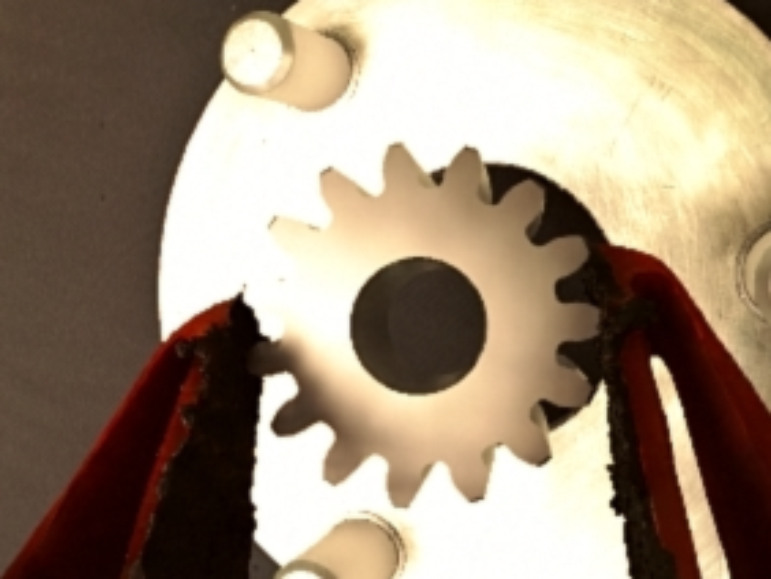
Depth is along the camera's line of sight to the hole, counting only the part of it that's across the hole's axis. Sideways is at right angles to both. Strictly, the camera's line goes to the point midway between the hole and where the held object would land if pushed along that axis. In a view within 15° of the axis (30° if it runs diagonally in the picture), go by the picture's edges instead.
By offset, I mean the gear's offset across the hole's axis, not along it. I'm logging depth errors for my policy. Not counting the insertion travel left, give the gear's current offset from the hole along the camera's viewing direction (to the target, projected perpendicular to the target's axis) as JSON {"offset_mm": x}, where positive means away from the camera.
{"offset_mm": -2.8}

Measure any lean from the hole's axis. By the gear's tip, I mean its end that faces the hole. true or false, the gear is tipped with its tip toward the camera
false

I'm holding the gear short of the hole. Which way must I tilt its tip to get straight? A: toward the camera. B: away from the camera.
A

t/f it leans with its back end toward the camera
true
